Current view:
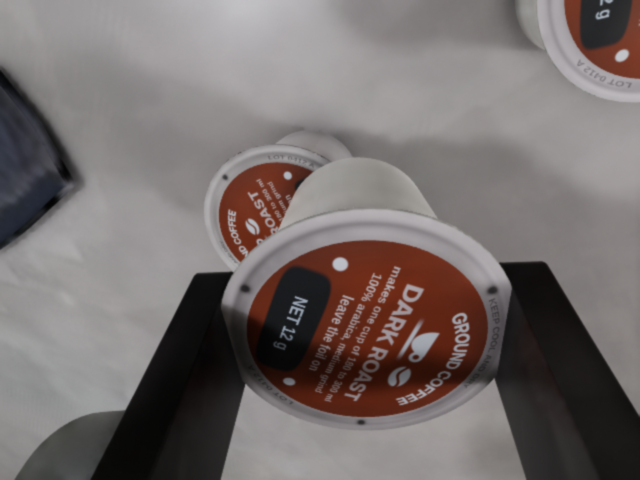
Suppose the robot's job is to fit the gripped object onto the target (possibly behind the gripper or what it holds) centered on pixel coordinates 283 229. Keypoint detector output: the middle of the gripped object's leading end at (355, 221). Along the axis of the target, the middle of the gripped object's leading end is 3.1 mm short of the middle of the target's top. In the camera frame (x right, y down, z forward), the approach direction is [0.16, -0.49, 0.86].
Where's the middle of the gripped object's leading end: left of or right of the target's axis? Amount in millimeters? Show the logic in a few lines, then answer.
Leading end at (355, 221), target at (283, 229)
Gap along the axis ≈ 3.1 mm
Pushed straight on, it lands at (356, 216)
Its miss has a component of 64.3 px right
Scale that way ≈ 3.47 px/mm
Offset = 64.3 / 3.47 = 18.5 mm
Answer: Right, 18.5 mm

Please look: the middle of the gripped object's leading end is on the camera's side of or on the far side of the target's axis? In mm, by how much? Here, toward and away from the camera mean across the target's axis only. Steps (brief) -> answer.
Leading end at (355, 221), target at (283, 229)
Gap along the axis ≈ 3.1 mm
Pushed straight on, it lands at (356, 216)
Its miss has a component of 37.6 px towards the camera
Scale that way ≈ 3.04 px/mm
Offset = 37.6 / 3.04 = 12.4 mm
Answer: Camera's side, 12.4 mm
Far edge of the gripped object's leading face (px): (334, 274)
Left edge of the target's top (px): (213, 204)
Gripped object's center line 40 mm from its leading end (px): (363, 322)
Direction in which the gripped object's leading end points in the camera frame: [0.05, -0.50, 0.86]
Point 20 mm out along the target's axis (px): (263, 267)
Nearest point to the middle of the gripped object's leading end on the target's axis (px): (280, 234)
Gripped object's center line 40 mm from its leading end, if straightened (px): (337, 319)
